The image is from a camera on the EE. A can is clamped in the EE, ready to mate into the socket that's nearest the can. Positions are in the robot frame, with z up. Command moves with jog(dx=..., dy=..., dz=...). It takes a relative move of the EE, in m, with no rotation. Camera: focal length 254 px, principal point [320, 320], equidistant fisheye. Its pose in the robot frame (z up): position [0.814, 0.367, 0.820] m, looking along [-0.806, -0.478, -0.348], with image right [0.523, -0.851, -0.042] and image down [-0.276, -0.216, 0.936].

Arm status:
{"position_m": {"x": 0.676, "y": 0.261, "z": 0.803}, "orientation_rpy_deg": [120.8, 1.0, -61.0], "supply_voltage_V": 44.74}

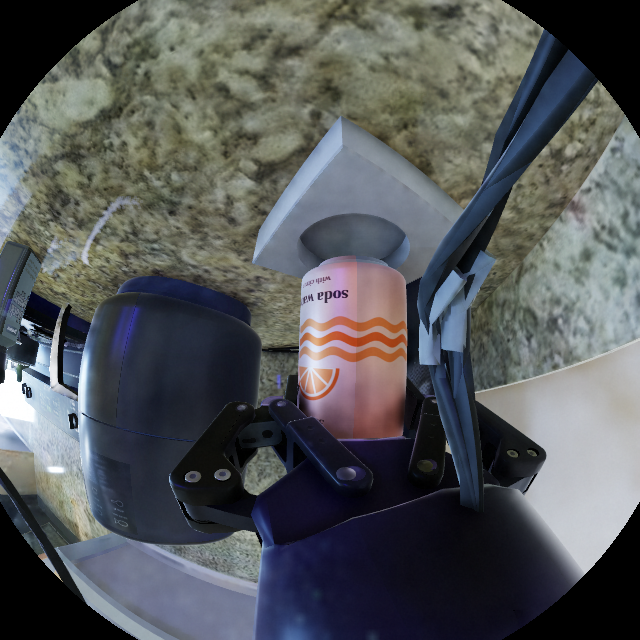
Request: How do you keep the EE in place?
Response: jog(dx=0.000, dy=0.000, dz=0.000)
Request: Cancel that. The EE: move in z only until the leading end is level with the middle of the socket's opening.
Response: jog(dx=0.000, dy=0.000, dz=-0.005)
